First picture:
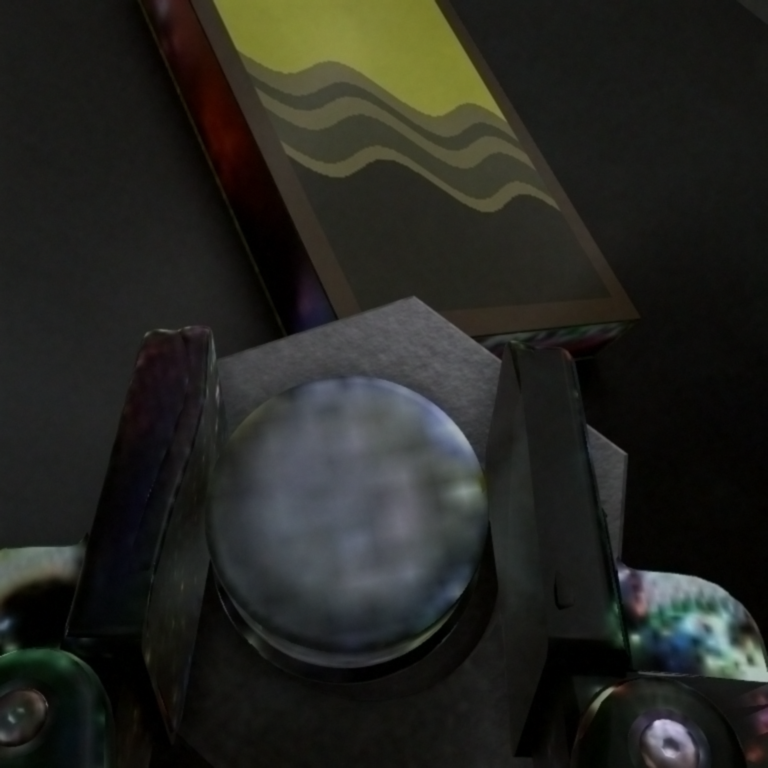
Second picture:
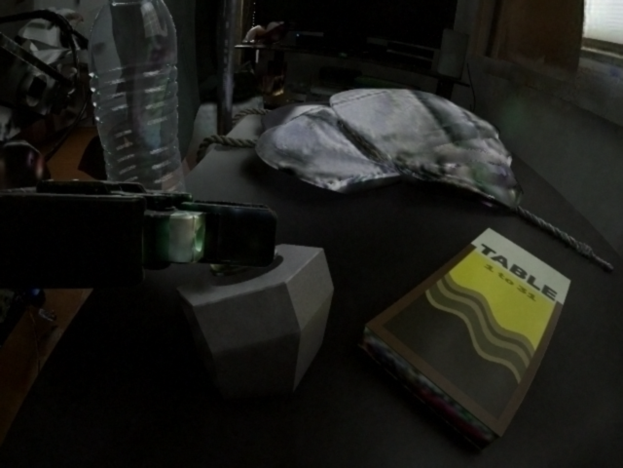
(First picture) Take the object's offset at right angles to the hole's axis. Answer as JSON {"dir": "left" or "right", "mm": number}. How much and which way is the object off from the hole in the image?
{"dir": "left", "mm": 2.9}
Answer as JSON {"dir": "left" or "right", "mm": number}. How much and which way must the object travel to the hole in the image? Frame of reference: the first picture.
{"dir": "right", "mm": 2.9}
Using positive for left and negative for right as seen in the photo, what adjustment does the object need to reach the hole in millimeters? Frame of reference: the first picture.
-2.9 mm
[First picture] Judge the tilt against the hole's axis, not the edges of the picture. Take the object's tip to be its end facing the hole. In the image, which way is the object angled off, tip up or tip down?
Tip down
